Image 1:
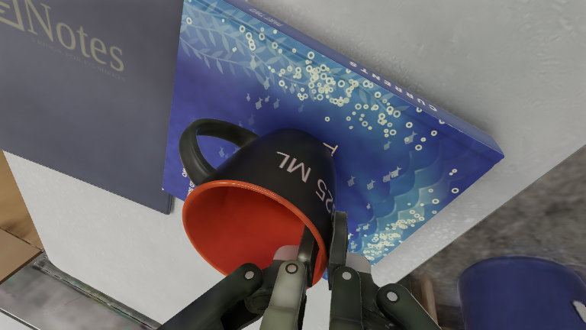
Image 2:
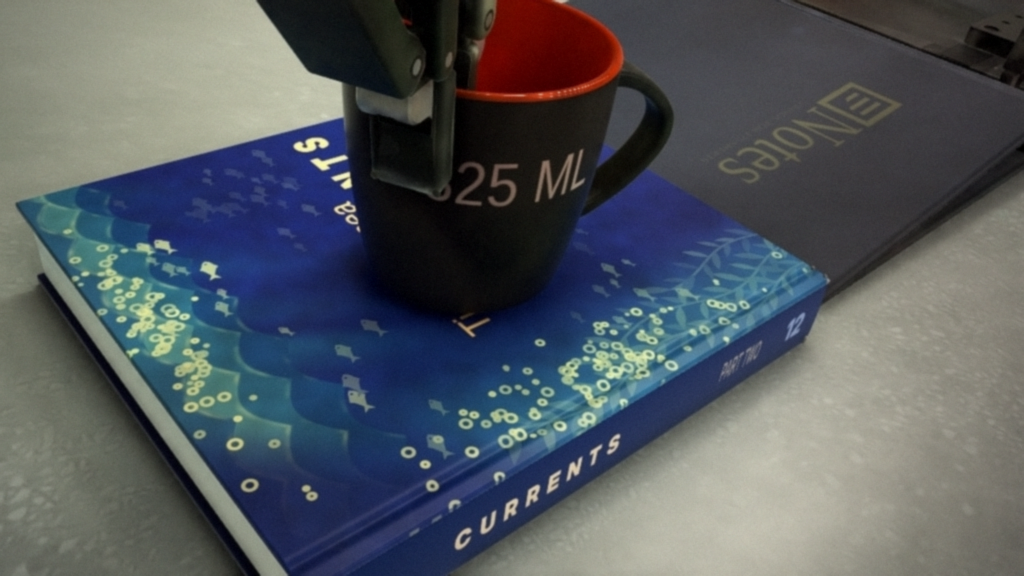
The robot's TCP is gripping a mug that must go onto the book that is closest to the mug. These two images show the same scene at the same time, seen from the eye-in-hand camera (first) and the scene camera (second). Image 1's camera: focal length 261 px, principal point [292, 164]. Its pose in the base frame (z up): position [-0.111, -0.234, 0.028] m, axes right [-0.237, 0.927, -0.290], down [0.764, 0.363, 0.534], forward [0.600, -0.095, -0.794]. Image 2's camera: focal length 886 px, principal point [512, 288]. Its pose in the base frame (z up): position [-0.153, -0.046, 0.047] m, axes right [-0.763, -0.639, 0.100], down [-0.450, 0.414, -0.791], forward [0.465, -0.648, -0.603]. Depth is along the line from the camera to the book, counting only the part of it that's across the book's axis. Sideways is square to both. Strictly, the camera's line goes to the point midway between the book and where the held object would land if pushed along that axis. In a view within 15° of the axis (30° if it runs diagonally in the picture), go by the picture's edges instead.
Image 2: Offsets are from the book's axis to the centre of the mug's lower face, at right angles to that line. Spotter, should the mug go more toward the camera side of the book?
No
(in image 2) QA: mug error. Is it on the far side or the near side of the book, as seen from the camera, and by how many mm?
Near side, 14.7 mm
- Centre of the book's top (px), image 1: [286, 178]
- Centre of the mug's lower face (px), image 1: [293, 166]
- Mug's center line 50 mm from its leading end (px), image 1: [271, 205]
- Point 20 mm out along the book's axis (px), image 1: [278, 192]
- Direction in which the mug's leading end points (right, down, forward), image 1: [0.29, -0.52, 0.80]
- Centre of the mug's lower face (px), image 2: [462, 253]
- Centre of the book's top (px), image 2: [432, 239]
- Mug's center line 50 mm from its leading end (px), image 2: [474, 134]
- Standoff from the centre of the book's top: 4.6 mm
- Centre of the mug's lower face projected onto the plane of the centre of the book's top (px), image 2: [461, 263]
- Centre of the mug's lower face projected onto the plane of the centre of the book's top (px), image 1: [294, 163]
